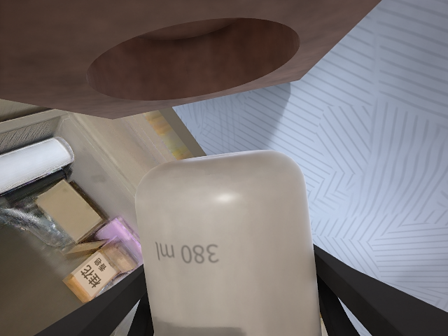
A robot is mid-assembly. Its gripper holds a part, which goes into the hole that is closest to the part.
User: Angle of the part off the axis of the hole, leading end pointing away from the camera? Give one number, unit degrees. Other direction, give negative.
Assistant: 0
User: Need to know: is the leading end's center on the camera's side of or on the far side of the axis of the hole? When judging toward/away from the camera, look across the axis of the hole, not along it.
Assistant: Far side
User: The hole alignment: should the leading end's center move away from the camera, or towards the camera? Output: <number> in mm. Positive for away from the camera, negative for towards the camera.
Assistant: -7.8
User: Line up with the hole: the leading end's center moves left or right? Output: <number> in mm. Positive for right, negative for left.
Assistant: -0.9
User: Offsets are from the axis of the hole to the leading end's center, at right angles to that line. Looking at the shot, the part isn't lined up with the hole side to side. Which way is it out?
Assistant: Right
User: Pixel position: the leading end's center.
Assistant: (216, 155)
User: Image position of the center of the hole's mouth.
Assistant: (197, 74)
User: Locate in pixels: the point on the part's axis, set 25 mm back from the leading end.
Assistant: (223, 208)
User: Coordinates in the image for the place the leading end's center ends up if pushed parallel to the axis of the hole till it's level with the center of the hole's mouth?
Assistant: (200, 78)
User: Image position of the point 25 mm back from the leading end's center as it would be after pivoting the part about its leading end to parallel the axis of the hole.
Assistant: (226, 207)
